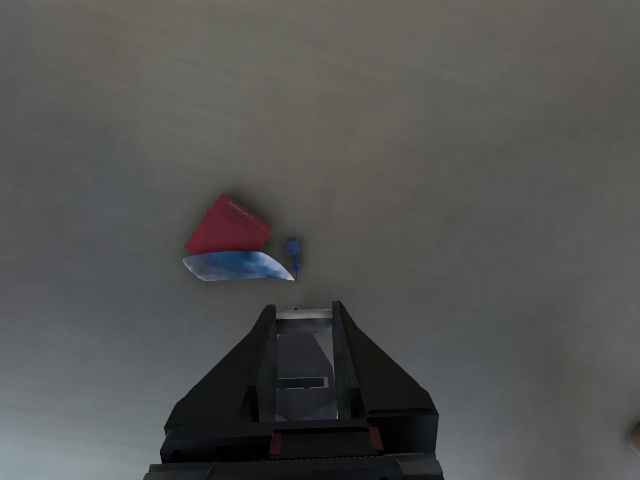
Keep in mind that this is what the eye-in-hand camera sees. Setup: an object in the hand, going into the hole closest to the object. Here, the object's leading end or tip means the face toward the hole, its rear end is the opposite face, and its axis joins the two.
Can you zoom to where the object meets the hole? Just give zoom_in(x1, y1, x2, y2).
zoom_in(250, 270, 370, 390)
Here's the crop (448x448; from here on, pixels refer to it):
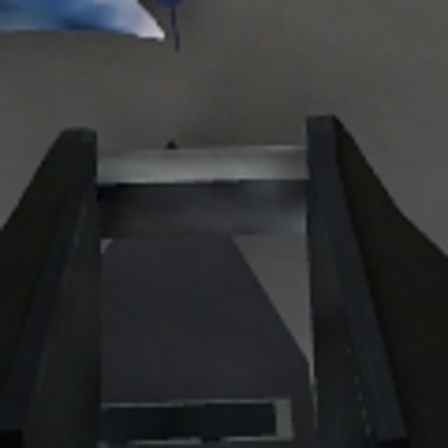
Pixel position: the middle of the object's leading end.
[208, 219]
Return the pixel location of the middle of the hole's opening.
[170, 422]
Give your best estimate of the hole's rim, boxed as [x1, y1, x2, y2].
[62, 401, 278, 445]
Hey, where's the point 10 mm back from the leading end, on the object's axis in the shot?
[207, 170]
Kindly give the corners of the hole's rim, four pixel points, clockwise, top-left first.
[65, 409], [274, 401], [278, 436], [62, 445]
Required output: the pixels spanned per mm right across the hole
6.8
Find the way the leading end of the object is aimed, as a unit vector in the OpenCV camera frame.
[-0.01, 0.82, 0.57]
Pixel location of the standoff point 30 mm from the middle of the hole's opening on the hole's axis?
[167, 252]
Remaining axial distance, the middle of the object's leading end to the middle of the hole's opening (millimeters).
32.0 mm
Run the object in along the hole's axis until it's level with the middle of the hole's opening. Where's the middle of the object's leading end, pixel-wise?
[209, 398]
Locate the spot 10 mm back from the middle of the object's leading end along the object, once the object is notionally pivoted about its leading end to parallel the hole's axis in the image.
[208, 158]
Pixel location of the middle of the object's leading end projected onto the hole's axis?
[167, 240]
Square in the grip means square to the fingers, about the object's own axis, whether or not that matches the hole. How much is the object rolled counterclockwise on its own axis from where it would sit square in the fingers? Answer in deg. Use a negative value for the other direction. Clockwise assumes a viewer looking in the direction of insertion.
0.4
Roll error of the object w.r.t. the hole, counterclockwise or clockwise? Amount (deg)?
Clockwise, 0.7°
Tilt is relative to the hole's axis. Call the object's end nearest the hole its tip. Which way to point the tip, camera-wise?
Toward the camera.
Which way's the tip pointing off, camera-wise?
Away from the camera.
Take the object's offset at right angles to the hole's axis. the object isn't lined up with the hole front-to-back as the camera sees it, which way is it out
back, away from the camera
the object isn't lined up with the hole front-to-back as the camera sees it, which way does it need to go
forward, toward the camera
